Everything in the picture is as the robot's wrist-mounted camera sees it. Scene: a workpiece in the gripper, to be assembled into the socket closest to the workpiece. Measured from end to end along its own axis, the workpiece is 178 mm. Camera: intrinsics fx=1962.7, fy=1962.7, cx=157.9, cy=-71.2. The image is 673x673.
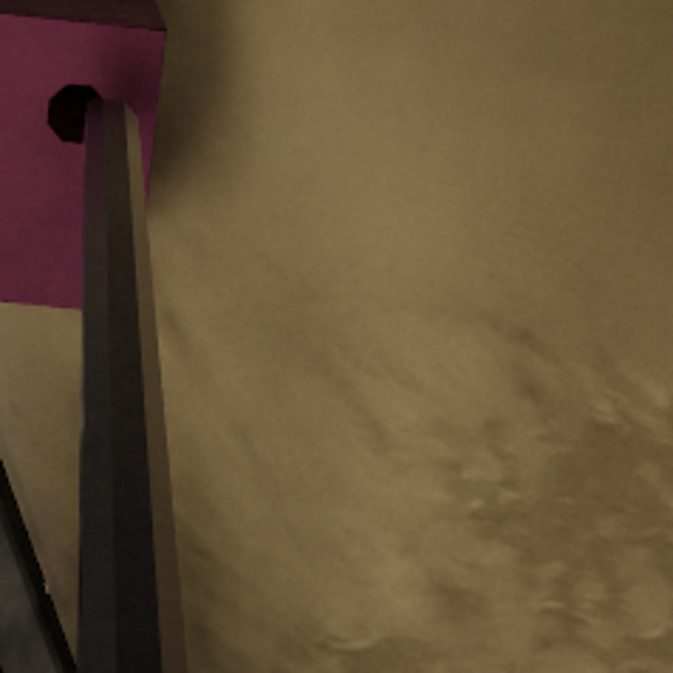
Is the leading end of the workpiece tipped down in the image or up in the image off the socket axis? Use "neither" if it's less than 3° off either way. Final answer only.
Up
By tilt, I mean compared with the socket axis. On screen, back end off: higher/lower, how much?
Lower, 7°
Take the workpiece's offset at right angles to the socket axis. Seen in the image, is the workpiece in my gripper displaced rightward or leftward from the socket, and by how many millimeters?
Rightward, 4.4 mm
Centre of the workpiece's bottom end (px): (110, 123)
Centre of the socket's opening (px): (77, 113)
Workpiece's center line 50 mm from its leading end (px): (115, 253)
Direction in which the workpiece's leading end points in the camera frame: [-0.03, -0.17, 0.98]
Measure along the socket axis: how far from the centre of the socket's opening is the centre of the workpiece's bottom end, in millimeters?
Can't tell exactly when looking along the axis: roughly 3 to 30 mm. A side view would help.
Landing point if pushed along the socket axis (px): (110, 114)
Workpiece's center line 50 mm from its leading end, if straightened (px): (116, 197)
